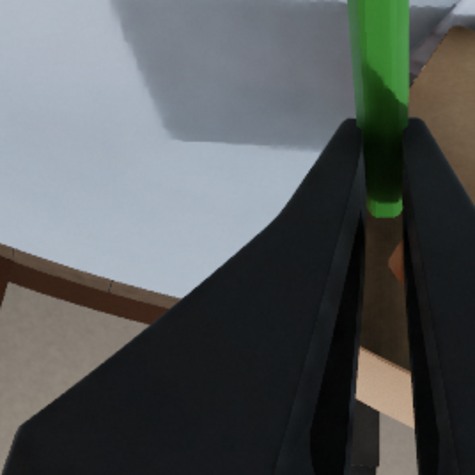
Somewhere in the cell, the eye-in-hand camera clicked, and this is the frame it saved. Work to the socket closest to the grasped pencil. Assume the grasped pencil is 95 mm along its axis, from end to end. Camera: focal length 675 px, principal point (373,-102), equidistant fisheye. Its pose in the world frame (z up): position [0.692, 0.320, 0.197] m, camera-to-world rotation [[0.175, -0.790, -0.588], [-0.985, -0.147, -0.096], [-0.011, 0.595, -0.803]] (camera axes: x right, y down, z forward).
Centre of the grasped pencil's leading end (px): (385,201)
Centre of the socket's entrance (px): (418,262)
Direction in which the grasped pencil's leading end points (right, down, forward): [0.03, 0.84, 0.53]
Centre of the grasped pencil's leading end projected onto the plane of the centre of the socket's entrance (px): (386,223)
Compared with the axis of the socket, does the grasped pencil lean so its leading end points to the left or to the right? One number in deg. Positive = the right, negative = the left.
0
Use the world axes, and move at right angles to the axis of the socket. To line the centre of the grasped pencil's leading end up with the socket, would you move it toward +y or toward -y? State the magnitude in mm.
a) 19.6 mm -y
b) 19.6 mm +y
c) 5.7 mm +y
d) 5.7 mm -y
d
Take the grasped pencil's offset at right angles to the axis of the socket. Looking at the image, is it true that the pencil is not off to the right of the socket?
Yes
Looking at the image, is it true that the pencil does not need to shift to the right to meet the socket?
No
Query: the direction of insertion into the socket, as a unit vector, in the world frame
[-0.98, -0.21, 0.00]
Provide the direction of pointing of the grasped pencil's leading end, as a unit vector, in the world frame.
[-0.98, -0.21, 0.07]
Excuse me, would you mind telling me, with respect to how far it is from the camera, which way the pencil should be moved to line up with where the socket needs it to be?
Nearer the camera
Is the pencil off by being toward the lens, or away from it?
Away from the lens, 8.2 mm.
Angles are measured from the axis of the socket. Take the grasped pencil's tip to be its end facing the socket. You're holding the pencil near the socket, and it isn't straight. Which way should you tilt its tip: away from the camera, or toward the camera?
away
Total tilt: 4°
